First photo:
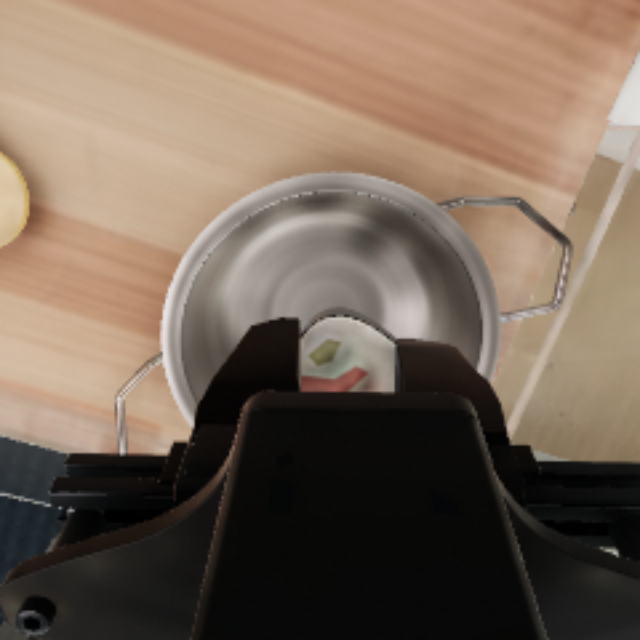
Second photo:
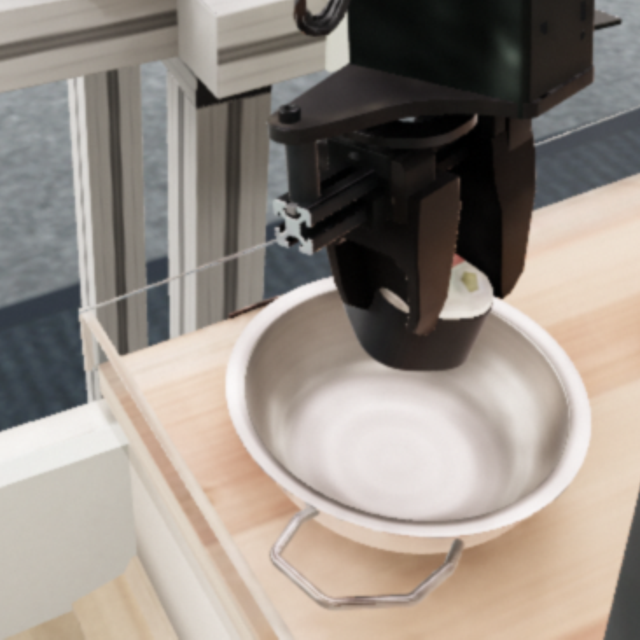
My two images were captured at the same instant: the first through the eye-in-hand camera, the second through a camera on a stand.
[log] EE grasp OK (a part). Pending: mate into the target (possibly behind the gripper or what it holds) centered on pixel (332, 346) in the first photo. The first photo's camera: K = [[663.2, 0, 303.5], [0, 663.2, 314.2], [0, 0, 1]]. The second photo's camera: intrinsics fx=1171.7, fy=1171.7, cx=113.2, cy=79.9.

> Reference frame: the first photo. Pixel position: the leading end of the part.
[341, 377]

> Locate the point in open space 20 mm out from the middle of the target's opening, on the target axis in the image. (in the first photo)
[338, 372]

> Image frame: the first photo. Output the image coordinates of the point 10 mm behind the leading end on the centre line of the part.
[342, 386]

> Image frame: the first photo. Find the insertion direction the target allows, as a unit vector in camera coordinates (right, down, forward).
[-0.03, -0.29, 0.96]

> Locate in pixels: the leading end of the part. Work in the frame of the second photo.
[404, 324]

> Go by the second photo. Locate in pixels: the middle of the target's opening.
[401, 387]

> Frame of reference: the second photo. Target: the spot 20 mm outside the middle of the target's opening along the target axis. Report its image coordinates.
[406, 332]

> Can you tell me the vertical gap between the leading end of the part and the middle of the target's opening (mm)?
23.0

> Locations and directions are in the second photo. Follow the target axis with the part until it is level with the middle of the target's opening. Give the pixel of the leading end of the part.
[399, 387]

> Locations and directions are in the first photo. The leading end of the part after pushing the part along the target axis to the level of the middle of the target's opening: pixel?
[334, 347]

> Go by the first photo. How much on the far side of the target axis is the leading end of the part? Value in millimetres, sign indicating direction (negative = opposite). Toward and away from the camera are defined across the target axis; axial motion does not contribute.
0.3

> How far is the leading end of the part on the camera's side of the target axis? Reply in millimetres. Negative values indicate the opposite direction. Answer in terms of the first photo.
-0.3

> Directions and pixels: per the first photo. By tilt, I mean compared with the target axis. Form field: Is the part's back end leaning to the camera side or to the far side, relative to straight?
The back end leans 12° to the camera side.

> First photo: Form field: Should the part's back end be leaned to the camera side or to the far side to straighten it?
The back end should be leaned 12° to the far side.
